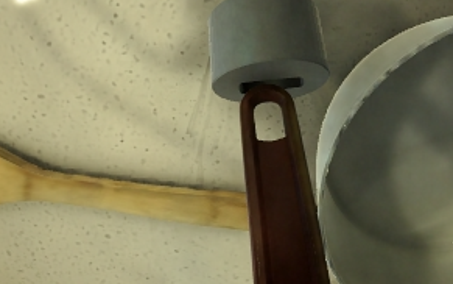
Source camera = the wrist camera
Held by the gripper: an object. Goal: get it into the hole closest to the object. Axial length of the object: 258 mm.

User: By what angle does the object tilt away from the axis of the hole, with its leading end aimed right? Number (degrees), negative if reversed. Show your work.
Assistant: Leading end at [264, 86]
50 mm back along its center line: [281, 225]
If it were straight, that would be at [279, 227]
The difference has a component of 2.8 px right
At about 3.19 px/mm, that's 2.8 / 3.19 = 0.9 mm
Its tail end leans asin(0.9 / 50) = 1° that way, so its leading end points left
Answer: -1
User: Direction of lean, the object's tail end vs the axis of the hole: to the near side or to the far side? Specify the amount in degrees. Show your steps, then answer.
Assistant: If it were straight, the object would be seen about 70° from end-on
It's seen about 56° from end-on
Its tail end leans 70 - 56 = 14° to the near side, so its leading end points to the far side
Answer: near side, 14 degrees
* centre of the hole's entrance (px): [271, 85]
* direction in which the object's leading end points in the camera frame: [-0.12, -0.83, 0.55]
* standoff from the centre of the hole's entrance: 1.4 mm
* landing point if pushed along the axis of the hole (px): [263, 83]
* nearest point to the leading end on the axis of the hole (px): [271, 88]
